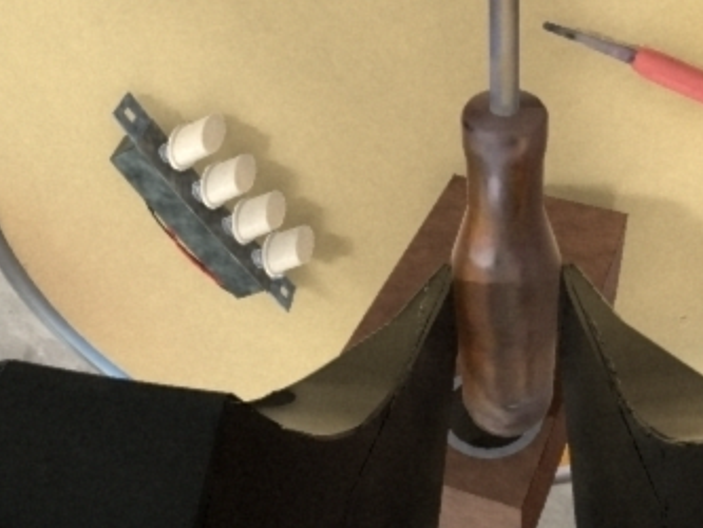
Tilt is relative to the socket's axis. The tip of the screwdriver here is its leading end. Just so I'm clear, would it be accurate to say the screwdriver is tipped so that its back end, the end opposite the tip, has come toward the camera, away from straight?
No
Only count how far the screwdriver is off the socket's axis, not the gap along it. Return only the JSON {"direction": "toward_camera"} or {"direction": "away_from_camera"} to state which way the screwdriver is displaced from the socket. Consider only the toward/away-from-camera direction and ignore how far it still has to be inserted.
{"direction": "toward_camera"}
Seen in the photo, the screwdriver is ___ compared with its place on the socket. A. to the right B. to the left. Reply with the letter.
A
